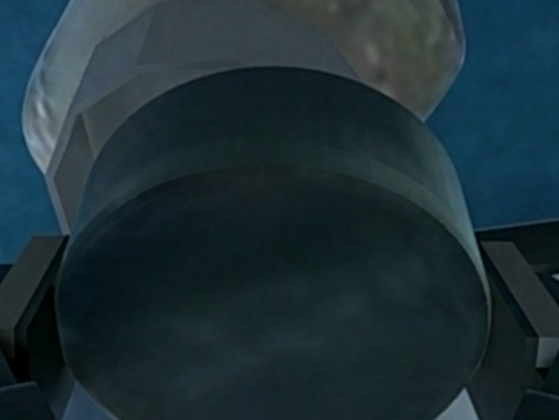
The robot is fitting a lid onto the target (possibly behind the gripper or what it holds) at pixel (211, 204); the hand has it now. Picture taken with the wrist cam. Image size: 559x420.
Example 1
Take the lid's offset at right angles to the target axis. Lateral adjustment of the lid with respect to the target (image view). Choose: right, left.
Left
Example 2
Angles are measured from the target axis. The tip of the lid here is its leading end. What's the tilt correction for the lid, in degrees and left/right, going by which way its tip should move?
4° right
